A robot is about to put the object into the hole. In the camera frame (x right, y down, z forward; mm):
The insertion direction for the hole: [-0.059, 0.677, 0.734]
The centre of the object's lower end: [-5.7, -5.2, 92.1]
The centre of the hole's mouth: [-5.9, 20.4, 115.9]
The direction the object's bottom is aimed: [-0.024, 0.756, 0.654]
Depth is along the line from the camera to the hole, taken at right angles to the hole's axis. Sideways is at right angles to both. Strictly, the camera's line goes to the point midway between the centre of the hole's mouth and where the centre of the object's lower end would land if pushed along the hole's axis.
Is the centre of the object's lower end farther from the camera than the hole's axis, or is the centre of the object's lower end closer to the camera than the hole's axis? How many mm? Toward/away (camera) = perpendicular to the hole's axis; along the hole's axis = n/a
2.7 mm farther
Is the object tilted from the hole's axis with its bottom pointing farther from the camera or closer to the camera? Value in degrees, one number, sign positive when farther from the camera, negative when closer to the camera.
-6
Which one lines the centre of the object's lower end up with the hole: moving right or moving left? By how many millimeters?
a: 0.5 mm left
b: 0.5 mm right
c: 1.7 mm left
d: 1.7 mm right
d
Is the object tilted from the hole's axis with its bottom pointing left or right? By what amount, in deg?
2° right
